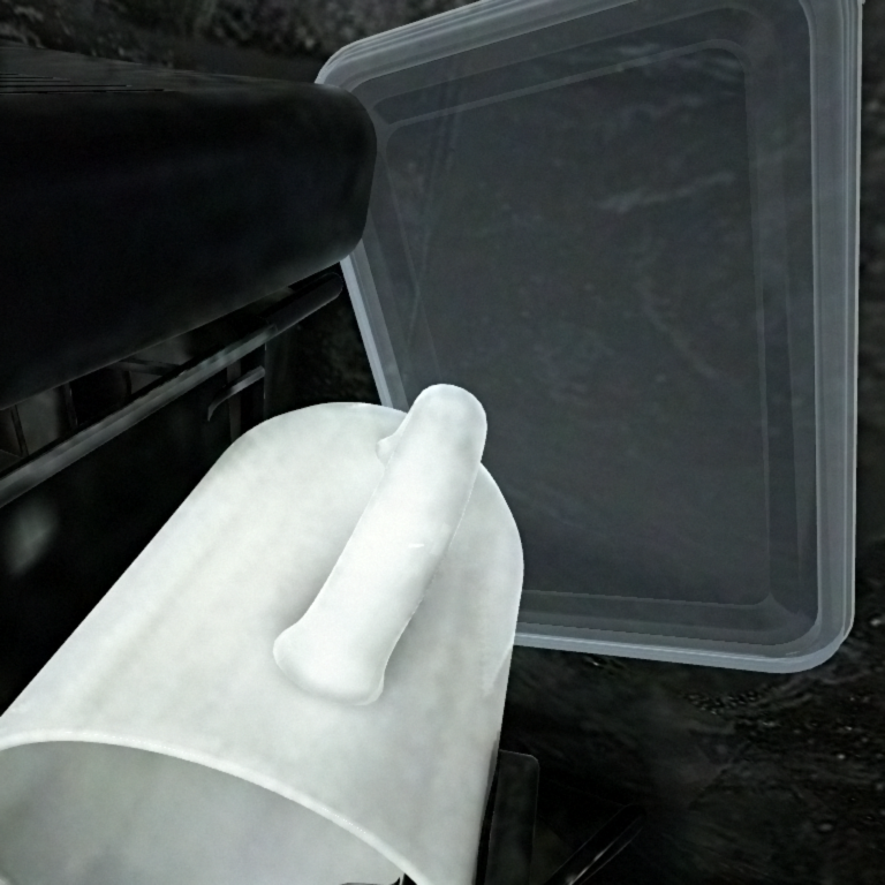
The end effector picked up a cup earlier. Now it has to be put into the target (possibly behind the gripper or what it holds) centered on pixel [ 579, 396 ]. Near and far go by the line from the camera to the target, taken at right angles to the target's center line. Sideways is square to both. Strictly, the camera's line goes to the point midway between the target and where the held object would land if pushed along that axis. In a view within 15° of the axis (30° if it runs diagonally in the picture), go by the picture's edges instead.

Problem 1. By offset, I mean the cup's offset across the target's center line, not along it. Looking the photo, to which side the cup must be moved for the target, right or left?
Right
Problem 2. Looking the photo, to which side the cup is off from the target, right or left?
Left
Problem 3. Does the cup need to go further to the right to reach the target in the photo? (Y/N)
Y
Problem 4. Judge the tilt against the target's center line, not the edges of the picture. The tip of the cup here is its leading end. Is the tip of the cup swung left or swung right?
It's swung left.
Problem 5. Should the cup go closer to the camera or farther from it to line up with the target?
Closer
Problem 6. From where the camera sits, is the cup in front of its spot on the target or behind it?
behind
